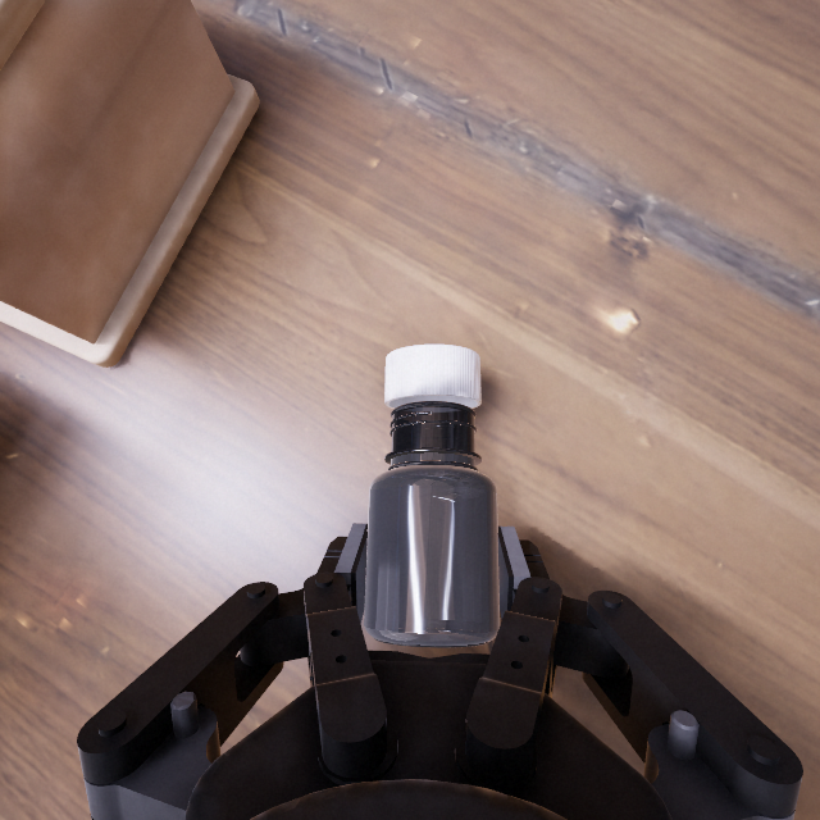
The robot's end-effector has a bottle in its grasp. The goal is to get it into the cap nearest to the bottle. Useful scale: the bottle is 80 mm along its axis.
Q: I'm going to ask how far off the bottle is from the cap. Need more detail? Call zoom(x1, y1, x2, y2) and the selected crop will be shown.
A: zoom(280, 300, 630, 650)
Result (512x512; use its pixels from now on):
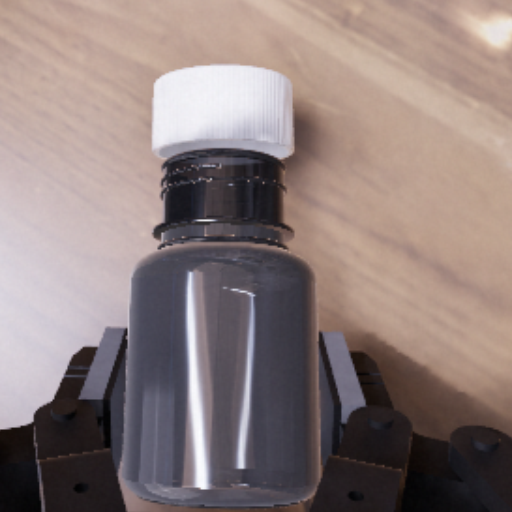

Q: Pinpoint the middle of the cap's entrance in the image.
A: (222, 153)

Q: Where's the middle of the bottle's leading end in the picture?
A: (223, 165)

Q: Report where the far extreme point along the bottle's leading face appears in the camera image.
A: (223, 182)

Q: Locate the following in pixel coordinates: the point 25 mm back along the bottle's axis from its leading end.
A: (222, 260)

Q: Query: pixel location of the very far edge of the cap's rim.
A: (223, 164)

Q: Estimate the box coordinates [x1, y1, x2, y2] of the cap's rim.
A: [159, 139, 288, 164]

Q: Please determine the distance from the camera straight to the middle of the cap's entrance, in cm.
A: 19.9 cm

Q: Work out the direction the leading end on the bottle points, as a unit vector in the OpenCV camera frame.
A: [0.02, -0.96, 0.29]

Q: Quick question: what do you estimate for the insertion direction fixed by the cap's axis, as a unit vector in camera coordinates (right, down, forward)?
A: [0.00, -0.98, 0.18]

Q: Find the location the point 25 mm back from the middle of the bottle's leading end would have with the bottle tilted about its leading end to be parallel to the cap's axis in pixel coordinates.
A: (223, 261)

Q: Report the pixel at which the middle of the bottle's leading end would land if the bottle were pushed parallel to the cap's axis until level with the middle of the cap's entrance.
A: (223, 154)

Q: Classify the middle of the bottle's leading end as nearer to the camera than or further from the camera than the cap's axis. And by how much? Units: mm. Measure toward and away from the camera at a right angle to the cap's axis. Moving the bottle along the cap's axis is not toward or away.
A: Can't tell exactly from this view: somewhere between 4.0 mm nearer and 7.0 mm further. A closer look or another angle would help.

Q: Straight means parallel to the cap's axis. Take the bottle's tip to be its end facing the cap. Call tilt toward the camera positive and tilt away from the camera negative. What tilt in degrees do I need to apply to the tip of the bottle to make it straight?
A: +6.5°

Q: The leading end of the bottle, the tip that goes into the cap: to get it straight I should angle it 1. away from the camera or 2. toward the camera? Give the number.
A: 2

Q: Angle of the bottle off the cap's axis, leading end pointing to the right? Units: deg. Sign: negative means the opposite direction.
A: 0.5

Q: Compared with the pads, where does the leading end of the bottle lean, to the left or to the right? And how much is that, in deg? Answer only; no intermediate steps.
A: Left, 0.3°
